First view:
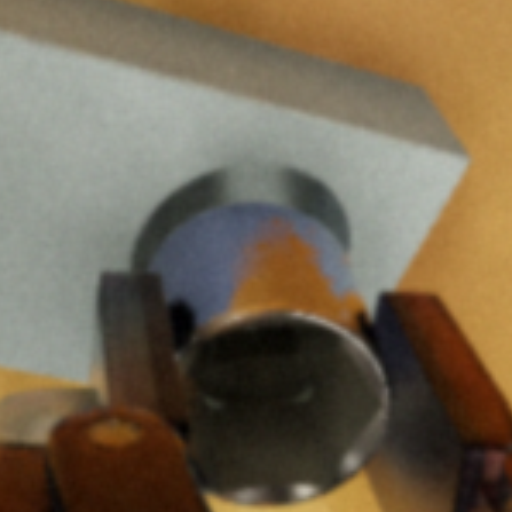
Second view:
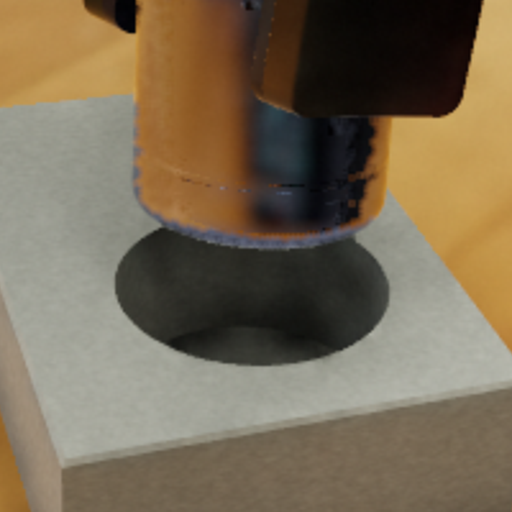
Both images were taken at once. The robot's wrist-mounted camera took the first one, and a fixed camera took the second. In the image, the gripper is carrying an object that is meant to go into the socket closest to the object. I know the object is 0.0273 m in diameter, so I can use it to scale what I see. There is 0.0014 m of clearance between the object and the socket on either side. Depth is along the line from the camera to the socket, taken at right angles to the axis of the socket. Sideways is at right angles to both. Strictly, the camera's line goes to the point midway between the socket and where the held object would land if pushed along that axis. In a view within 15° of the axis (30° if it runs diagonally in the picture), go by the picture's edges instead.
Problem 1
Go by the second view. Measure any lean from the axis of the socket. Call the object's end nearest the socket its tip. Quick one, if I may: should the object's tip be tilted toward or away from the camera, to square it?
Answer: Away
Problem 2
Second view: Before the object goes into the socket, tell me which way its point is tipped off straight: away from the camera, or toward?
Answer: Toward
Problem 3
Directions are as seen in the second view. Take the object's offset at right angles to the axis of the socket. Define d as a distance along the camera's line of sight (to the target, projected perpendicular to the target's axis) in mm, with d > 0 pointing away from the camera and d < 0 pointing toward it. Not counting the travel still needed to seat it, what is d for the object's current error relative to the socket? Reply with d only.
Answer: 1.9
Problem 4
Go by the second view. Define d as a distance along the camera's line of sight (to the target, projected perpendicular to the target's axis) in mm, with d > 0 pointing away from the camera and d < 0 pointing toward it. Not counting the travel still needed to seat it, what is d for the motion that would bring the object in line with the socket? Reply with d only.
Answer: -1.9
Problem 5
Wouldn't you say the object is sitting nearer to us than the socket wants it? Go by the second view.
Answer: No
